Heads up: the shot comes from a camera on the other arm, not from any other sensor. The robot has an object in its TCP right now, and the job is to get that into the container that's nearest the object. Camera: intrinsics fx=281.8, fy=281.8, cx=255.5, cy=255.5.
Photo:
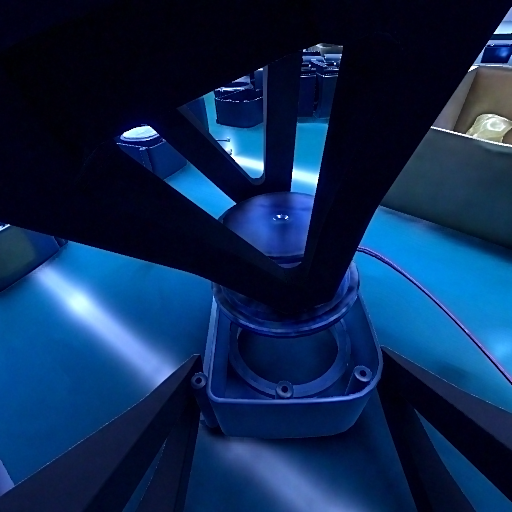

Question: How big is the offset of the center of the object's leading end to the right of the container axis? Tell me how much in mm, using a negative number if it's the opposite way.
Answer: -2.7
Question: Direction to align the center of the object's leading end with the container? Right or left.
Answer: Right
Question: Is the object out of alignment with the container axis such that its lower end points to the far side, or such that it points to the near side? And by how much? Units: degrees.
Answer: Near side, 1°
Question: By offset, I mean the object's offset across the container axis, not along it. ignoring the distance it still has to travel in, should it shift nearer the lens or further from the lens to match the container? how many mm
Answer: further from the lens, 1.2 mm
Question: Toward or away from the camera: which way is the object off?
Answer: Toward the camera
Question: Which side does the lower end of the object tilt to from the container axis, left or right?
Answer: Right
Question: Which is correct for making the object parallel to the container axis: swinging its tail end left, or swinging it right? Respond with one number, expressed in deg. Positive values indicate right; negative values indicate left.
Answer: +3
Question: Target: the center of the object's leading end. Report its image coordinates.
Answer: [283, 278]
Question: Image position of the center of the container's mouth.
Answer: [289, 301]
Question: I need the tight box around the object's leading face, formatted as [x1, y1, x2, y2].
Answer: [214, 238, 357, 338]
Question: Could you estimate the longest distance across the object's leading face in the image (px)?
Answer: 143 px
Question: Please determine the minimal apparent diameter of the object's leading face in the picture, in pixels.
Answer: 100 px
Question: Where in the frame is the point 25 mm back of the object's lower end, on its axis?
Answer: [281, 221]
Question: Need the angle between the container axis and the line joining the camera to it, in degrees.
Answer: 40°
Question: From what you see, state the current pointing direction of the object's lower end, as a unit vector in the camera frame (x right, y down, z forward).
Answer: [0.09, 0.77, 0.63]
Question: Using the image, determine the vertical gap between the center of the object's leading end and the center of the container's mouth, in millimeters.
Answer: 14.4 mm
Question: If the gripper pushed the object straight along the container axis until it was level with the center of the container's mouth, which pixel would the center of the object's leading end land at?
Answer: [283, 303]
